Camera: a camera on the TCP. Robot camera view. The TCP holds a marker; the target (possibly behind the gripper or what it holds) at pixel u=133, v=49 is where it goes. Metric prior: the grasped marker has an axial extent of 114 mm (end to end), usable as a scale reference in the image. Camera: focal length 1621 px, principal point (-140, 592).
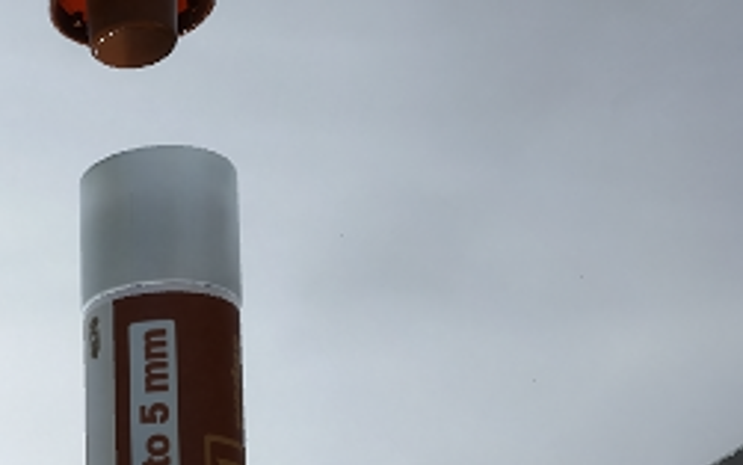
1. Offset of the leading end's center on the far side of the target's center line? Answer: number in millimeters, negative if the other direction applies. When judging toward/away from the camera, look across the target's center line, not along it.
3.6

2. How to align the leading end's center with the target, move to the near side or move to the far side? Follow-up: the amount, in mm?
near side, 3.6 mm

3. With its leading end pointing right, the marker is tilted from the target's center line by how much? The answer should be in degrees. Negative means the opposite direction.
1

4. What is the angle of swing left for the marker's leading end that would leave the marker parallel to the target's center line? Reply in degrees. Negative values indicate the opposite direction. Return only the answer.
1

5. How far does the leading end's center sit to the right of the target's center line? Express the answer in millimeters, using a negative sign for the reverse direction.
2.1
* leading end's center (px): (157, 179)
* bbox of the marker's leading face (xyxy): [79, 143, 237, 212]
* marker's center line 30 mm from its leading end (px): (164, 432)
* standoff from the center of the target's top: 14.5 mm
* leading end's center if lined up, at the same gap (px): (138, 166)
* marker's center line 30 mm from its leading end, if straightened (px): (168, 430)
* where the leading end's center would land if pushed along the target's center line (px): (152, 63)
